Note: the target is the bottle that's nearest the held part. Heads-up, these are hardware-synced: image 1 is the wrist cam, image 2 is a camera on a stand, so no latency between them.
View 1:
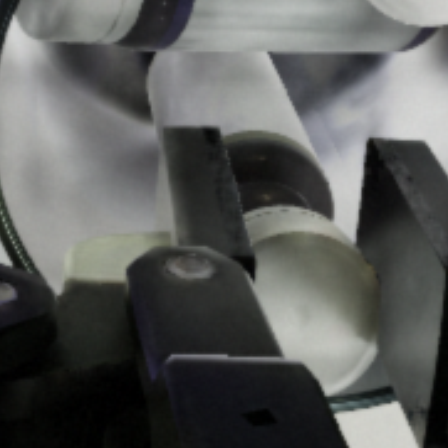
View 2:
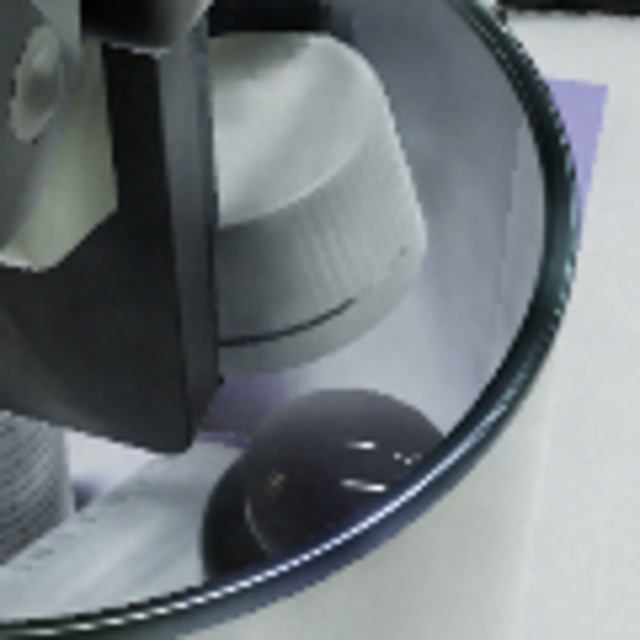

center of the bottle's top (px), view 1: (265, 244)
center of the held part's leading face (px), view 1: (279, 288)
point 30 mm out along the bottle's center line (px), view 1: (303, 358)
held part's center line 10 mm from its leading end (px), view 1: (293, 309)
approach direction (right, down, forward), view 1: [0.01, -0.34, 0.94]
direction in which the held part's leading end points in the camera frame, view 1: [0.02, -0.09, 1.00]
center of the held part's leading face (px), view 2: (272, 268)
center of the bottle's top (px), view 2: (348, 465)
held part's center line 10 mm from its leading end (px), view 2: (236, 162)
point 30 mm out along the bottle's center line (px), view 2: (361, 187)
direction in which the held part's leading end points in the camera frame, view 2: [0.33, 0.70, 0.63]
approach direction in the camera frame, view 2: [0.10, 0.68, 0.73]
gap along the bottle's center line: 22.3 mm
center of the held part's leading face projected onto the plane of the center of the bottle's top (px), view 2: (272, 465)
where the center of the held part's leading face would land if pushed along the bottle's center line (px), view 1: (253, 210)
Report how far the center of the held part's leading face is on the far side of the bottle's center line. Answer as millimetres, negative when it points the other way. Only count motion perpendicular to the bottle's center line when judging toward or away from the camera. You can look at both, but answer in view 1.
-5.9
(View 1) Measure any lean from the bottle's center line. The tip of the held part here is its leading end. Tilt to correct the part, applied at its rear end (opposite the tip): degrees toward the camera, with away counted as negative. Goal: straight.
-14.2°
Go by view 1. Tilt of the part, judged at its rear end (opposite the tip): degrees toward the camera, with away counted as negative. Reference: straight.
14.2°
